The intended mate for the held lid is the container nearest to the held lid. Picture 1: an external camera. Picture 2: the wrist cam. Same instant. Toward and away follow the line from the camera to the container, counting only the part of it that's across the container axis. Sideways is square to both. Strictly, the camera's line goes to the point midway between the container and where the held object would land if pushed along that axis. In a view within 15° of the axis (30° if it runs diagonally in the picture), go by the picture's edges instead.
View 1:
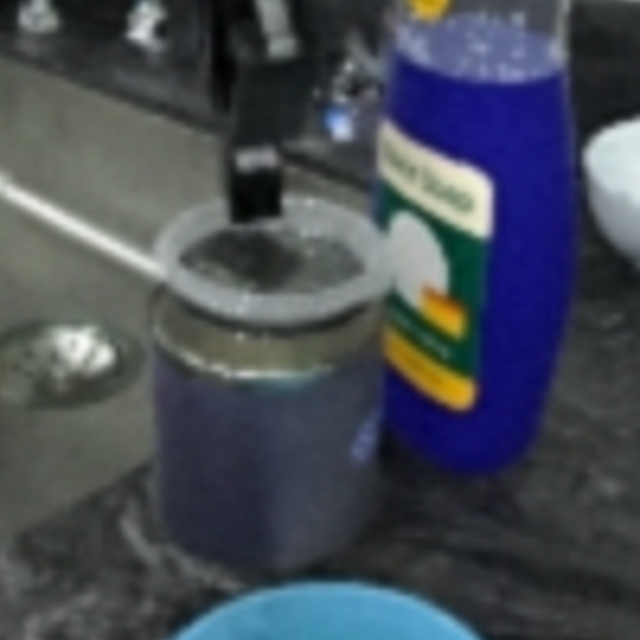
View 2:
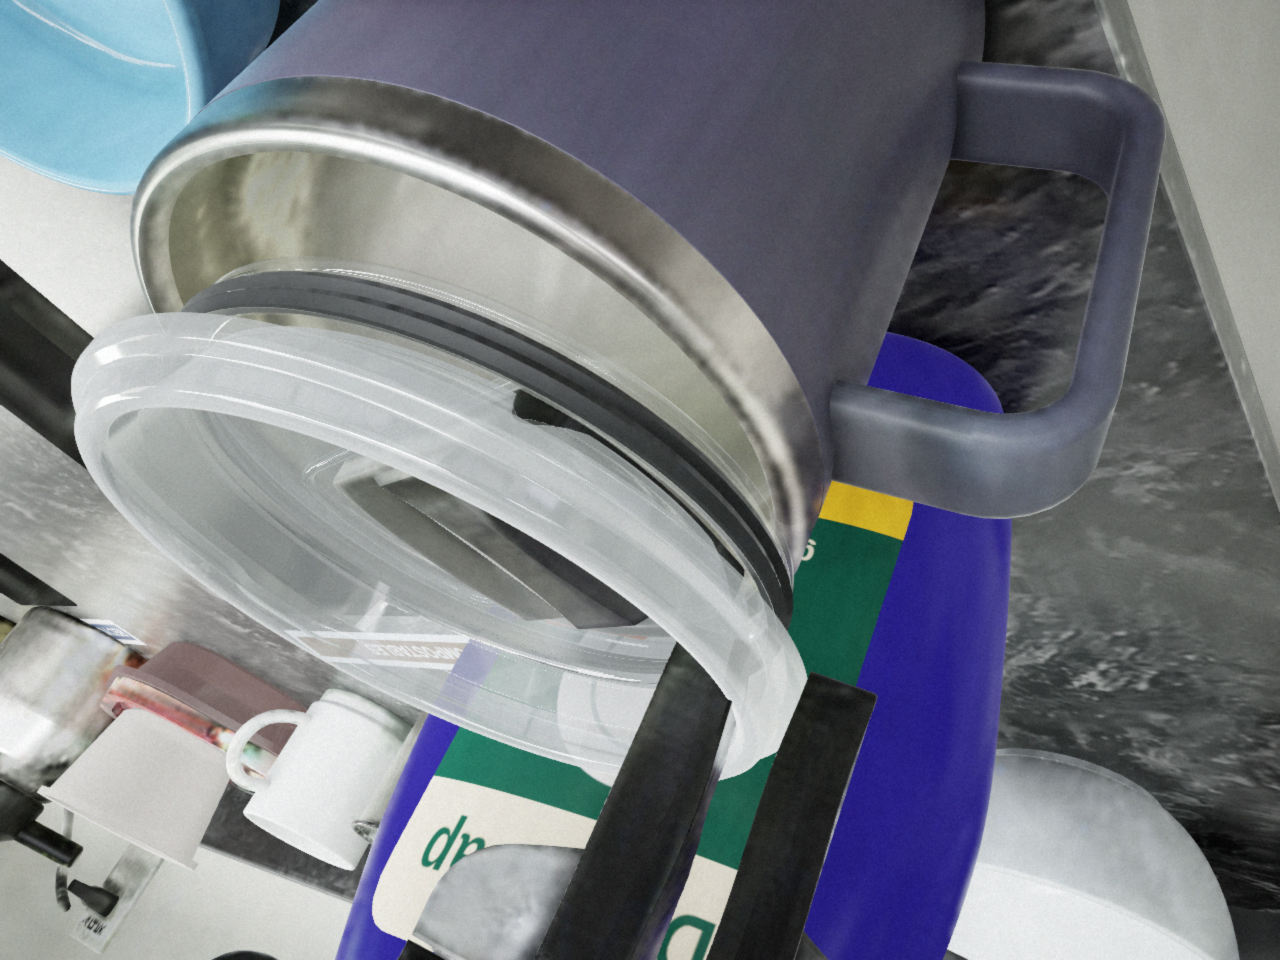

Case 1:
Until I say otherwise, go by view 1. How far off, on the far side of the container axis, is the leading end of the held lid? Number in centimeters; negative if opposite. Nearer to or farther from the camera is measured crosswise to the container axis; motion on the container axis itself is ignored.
0.66

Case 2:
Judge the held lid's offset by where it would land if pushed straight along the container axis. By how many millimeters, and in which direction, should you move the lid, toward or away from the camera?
6.6 mm toward the camera
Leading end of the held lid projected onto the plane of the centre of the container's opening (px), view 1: x=272, y=295
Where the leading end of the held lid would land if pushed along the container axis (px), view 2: x=502, y=469

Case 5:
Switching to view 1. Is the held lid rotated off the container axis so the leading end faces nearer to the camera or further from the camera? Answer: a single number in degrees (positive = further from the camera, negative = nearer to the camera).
-2

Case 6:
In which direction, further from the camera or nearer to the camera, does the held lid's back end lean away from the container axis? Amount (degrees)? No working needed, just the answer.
Further, 2°
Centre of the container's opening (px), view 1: x=268, y=304

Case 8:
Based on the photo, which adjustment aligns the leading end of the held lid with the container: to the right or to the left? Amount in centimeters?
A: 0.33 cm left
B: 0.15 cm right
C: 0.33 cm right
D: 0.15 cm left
D

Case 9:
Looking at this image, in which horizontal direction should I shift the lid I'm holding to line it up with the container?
To the left.
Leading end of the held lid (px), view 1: x=272, y=287
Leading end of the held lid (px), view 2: x=490, y=489
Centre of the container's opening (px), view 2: x=454, y=441
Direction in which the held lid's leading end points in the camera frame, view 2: [0.36, -0.80, 0.47]
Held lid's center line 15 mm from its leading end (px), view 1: x=274, y=252

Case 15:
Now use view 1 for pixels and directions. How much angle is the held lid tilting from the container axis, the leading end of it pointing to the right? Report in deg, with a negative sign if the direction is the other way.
-3

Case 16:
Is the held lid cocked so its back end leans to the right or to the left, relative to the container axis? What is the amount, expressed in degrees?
Right, 3°
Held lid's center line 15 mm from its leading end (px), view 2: x=434, y=593
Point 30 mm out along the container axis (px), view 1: x=268, y=234
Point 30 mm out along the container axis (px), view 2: x=322, y=646
